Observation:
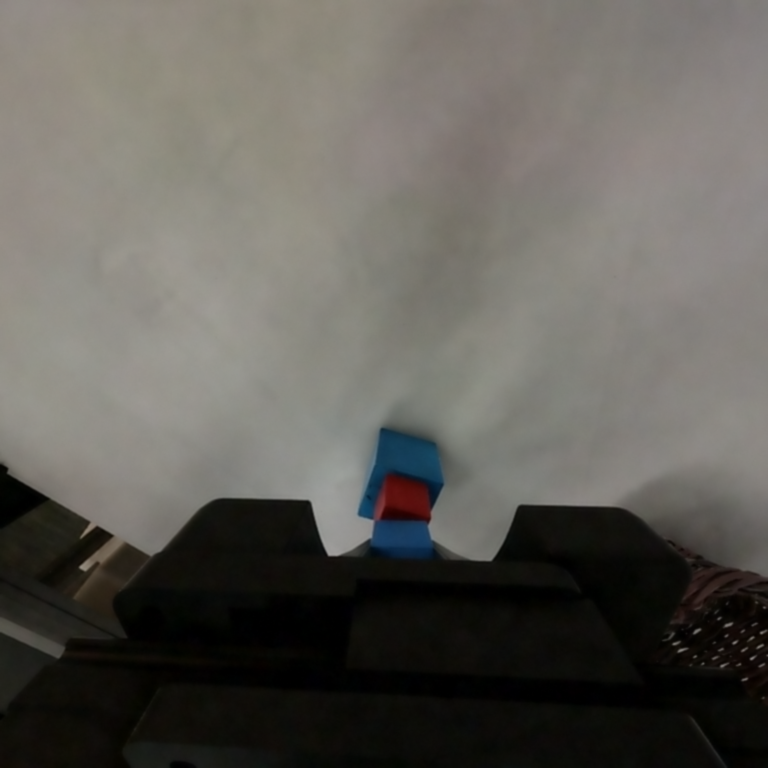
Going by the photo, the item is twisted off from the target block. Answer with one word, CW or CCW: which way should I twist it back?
CW
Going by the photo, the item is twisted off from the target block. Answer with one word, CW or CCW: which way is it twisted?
CCW
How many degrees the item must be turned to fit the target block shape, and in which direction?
18° clockwise
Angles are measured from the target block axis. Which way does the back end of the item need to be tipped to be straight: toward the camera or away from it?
The back end needs to be tipped away from the camera.
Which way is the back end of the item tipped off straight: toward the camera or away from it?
The back end is tipped toward the camera.
